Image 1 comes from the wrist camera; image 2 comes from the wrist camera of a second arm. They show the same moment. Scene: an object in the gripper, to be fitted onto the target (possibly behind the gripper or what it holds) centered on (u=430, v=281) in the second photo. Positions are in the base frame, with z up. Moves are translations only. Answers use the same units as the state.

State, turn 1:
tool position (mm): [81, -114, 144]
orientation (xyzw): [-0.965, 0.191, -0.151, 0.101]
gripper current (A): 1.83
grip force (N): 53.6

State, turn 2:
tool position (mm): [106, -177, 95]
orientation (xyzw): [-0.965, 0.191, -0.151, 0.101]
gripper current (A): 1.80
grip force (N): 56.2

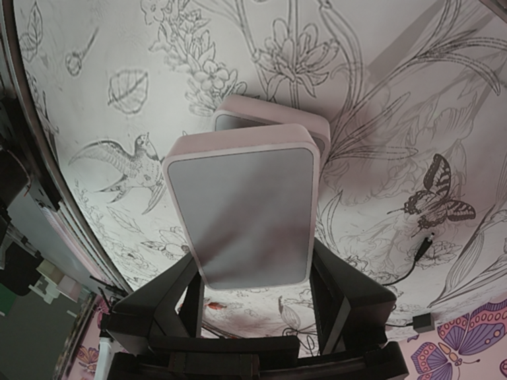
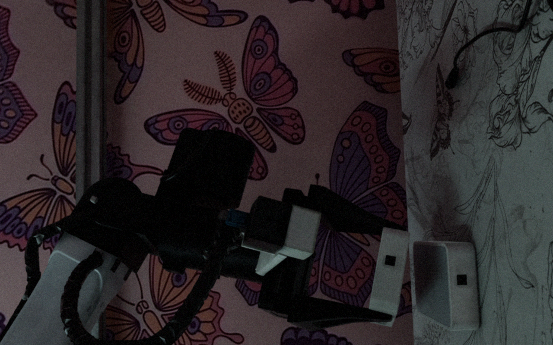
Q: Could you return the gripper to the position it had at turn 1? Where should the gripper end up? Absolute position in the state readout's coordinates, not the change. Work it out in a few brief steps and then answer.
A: Now at [106, -177, 95]
Move by [-25, 63, 49]
x: 106 - 25 = 81
y: -177 + 63 = -114
z: 95 + 49 = 144
Answer: [81, -114, 144]
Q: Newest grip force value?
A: 56.2 N
